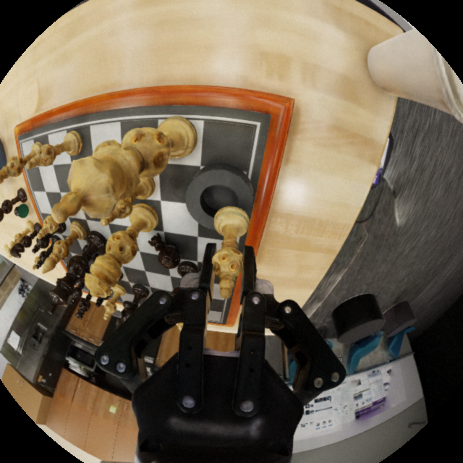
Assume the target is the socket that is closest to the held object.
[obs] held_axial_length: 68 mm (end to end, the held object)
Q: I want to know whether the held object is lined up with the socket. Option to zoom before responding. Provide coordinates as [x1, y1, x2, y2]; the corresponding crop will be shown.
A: [110, 160, 320, 370]
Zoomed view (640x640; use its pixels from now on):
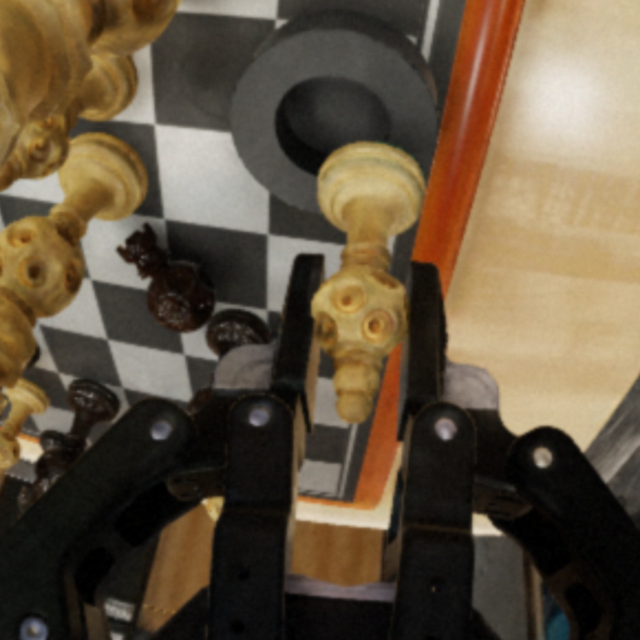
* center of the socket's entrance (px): (332,130)
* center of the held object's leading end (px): (371,181)
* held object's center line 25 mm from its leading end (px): (365,252)
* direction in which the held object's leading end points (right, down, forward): [0.05, -0.72, 0.70]
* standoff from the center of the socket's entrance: 9.7 mm
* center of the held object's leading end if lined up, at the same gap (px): (327,148)
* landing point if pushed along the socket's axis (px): (373,162)
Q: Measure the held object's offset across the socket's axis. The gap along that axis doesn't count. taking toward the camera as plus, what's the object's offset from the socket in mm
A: -7.9 mm
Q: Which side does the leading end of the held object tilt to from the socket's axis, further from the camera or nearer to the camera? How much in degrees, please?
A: 9 degrees nearer
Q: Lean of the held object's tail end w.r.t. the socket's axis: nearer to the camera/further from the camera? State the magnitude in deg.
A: 9 degrees further
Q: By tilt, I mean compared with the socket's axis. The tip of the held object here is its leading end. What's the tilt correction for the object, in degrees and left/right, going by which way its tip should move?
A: 2° right
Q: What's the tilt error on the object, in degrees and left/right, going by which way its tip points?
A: 2° left
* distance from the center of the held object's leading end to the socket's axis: 15.1 mm
